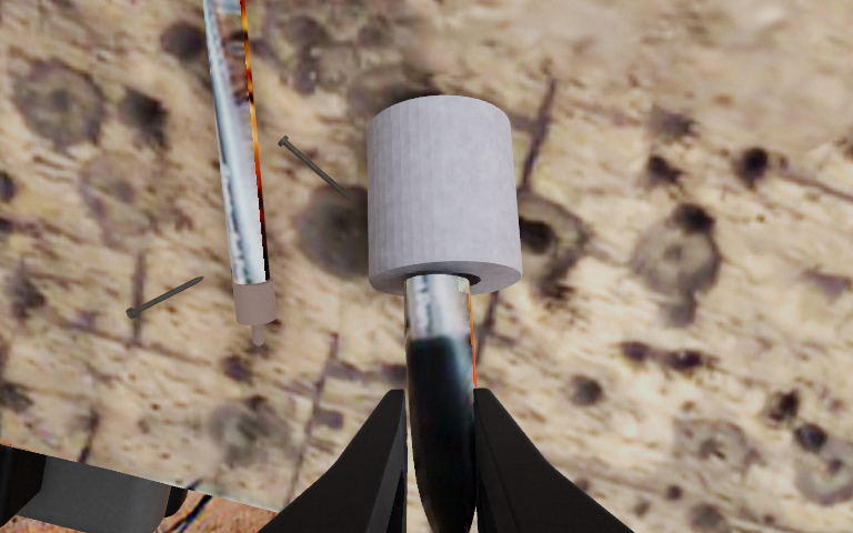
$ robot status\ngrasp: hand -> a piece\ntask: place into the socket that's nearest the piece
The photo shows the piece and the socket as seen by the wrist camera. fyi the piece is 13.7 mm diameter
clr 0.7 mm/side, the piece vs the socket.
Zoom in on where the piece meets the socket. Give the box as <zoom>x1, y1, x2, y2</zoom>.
<zoom>280, 193, 620, 533</zoom>
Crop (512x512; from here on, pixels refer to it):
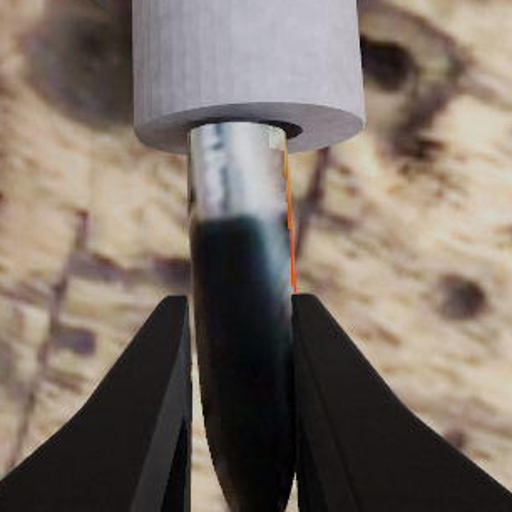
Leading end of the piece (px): (236, 132)
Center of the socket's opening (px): (249, 133)
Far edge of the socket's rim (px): (250, 145)
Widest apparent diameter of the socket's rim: 105 px
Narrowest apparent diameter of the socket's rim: 25 px
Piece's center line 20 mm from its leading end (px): (242, 282)
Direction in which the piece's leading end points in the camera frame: [-0.03, -0.97, 0.25]
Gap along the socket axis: 0.001 m
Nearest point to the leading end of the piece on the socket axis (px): (250, 140)

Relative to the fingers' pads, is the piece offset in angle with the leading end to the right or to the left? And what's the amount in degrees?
1° left

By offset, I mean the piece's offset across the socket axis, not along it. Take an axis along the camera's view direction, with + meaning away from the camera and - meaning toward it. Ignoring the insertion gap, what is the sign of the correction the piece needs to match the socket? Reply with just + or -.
+

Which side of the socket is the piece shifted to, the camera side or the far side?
The camera side, 5 mm.

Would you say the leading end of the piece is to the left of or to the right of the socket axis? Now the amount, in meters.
0.002 m left
